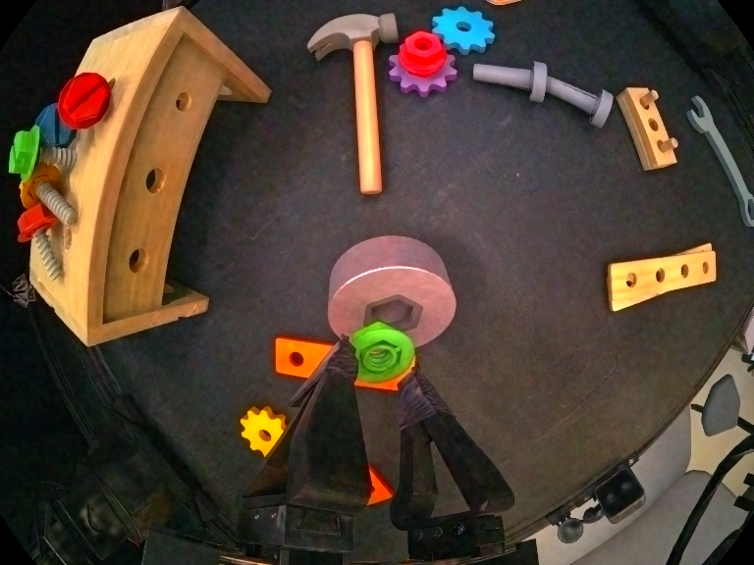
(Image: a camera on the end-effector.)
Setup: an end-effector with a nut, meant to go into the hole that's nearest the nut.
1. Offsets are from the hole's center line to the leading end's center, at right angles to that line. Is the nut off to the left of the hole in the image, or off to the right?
It's off to the left.
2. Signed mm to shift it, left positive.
-10 mm
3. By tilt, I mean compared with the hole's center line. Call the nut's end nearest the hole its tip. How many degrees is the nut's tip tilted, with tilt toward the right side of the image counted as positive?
-8°
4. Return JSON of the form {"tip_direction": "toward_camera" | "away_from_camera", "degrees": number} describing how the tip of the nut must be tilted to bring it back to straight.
{"tip_direction": "toward_camera", "degrees": 15}
